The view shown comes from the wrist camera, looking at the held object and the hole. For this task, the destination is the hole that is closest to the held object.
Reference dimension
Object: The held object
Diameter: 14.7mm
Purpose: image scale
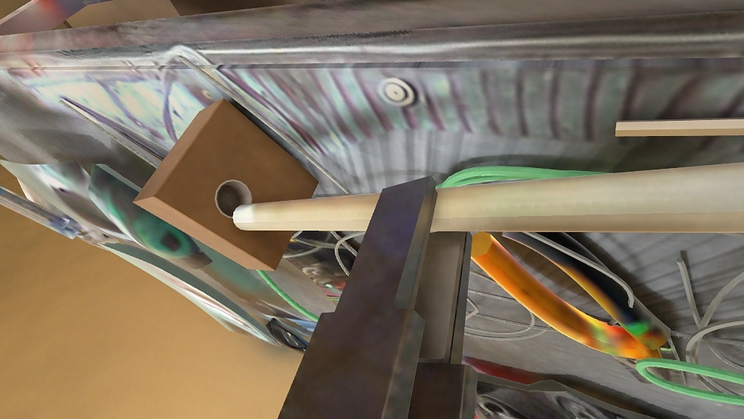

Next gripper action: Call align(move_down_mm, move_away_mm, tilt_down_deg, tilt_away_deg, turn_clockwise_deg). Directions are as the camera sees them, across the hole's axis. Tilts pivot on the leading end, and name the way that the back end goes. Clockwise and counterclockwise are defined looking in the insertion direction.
align(-11.1, -3.3, -2, -1, 0)
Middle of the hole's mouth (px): (234, 199)
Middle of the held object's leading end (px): (244, 217)
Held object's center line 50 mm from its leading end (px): (296, 215)
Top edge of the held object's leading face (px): (242, 204)
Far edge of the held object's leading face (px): (255, 215)
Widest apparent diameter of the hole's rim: 37 px
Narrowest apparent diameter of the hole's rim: 33 px
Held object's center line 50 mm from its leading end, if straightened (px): (295, 211)
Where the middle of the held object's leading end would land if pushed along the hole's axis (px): (242, 217)
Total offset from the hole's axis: 11.6 mm
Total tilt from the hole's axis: 2 degrees
